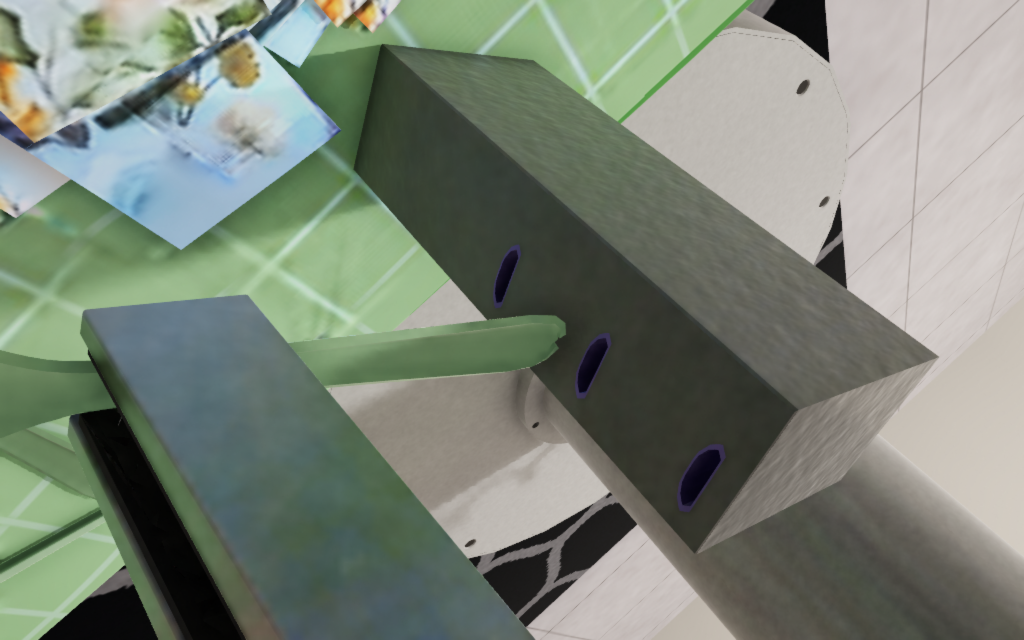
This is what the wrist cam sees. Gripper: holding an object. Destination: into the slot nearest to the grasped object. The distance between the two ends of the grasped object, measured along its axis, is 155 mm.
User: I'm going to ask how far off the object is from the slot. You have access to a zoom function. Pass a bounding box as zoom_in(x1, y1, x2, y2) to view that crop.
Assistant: zoom_in(310, 100, 720, 510)
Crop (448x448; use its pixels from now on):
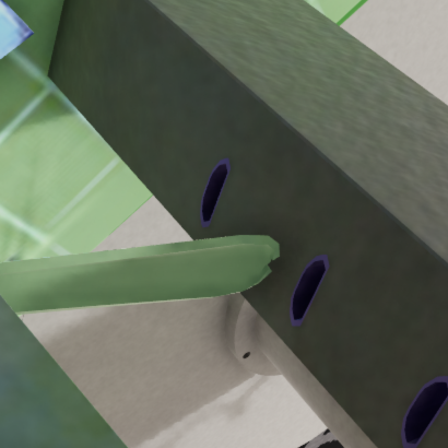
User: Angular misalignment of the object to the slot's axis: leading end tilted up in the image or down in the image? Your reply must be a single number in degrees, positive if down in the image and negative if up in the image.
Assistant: +4
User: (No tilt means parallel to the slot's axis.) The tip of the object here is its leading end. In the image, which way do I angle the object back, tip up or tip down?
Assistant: Tip up
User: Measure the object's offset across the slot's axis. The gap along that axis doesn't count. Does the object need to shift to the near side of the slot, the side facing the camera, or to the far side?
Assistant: far
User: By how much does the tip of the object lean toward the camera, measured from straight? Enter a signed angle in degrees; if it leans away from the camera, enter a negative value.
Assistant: -3°
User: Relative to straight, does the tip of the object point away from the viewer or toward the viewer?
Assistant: away
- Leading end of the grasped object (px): (272, 260)
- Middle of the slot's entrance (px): (306, 288)
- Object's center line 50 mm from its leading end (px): (51, 283)
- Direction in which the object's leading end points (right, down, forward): [0.75, -0.06, 0.66]
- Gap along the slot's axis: 9 mm
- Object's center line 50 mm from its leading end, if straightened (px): (46, 304)
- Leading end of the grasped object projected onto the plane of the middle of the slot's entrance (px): (304, 253)
